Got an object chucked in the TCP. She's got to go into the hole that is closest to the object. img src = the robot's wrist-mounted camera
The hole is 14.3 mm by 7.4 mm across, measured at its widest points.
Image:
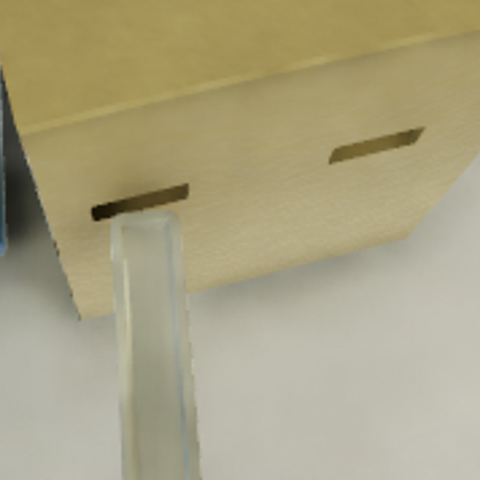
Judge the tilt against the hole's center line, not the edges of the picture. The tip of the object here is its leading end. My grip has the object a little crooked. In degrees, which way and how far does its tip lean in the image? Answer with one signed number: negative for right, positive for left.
-11°
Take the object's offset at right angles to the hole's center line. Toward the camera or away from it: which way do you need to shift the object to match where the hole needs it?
Away
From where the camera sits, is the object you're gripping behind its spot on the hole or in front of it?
In front
